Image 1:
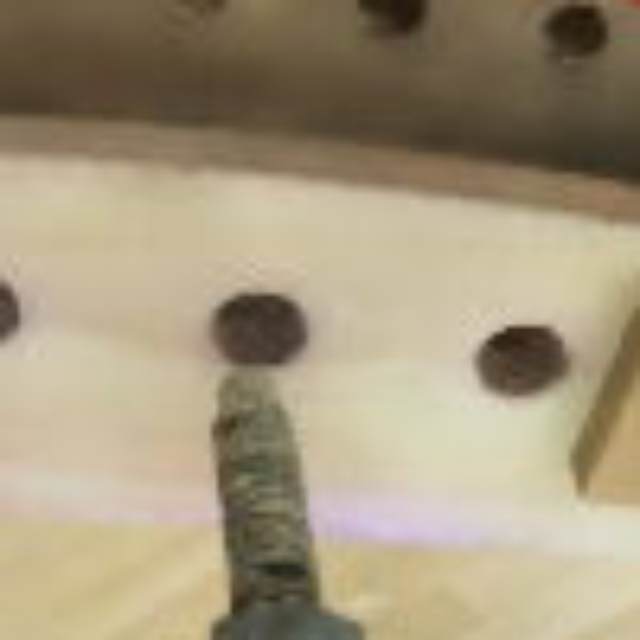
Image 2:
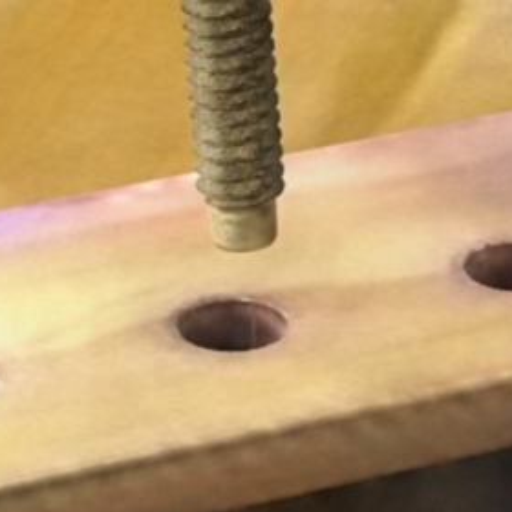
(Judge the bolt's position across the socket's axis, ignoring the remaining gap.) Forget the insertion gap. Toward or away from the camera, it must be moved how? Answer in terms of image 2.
Toward the camera
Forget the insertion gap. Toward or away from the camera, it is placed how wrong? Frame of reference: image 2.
Too far away from the camera
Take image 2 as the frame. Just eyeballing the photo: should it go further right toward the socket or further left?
It should go further left.
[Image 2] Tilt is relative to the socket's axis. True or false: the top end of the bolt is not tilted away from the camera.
False
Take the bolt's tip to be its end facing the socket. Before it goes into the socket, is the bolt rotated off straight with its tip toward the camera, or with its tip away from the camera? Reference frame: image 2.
It's rotated with its tip toward the camera.
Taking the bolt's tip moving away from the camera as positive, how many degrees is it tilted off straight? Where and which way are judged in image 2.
-3°
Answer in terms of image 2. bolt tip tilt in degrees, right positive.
4
